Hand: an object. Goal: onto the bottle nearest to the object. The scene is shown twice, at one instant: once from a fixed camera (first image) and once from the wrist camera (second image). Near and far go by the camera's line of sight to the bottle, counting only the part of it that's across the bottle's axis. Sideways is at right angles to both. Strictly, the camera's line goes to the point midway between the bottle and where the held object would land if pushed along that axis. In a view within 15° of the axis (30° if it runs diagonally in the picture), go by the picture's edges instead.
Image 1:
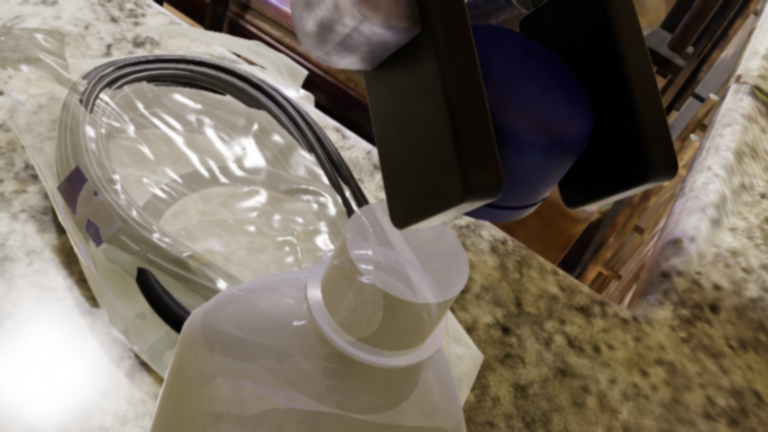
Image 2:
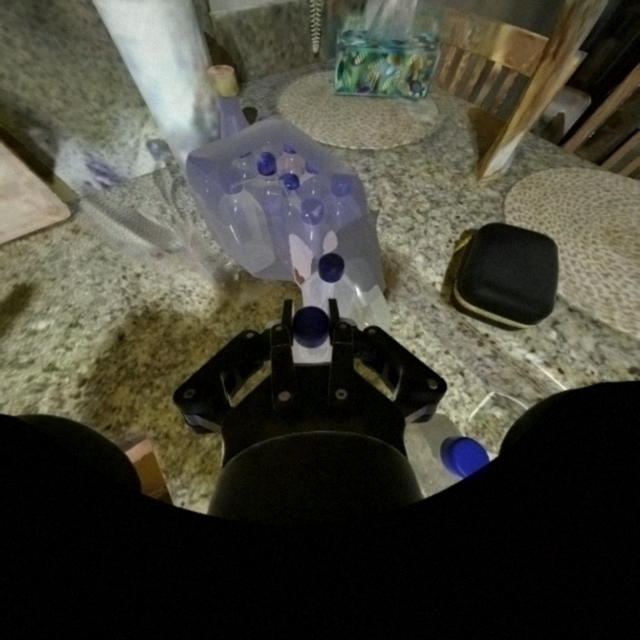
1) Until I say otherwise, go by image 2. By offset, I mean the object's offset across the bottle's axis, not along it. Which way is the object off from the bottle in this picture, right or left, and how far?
Left, 2.1 mm

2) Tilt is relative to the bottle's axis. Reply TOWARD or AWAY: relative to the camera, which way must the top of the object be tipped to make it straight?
TOWARD

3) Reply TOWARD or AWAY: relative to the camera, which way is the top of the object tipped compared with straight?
AWAY
